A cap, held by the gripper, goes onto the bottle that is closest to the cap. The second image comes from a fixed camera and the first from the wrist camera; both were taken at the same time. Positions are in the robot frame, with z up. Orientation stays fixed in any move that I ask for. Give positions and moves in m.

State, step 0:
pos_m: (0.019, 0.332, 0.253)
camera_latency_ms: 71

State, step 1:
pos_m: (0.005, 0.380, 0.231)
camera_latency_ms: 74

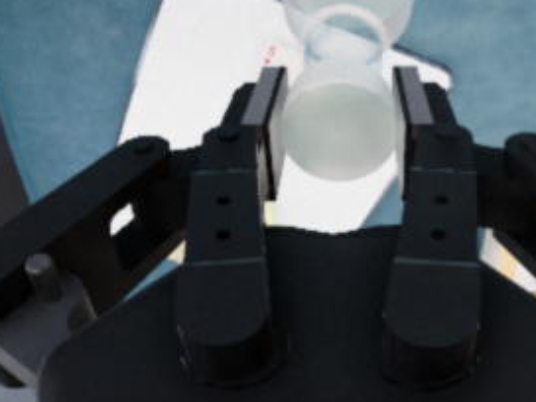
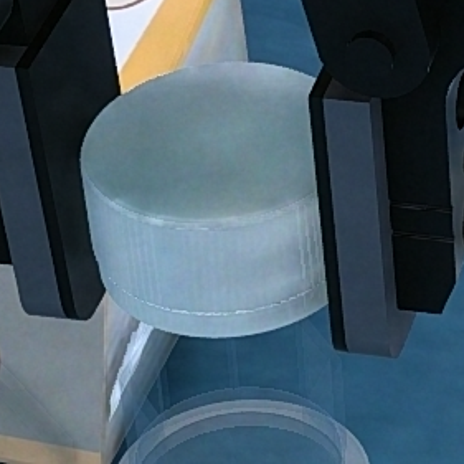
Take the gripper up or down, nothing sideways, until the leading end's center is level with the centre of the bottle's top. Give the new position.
(0.005, 0.380, 0.217)
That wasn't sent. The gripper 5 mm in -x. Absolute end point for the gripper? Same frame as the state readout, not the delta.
(0.000, 0.380, 0.231)
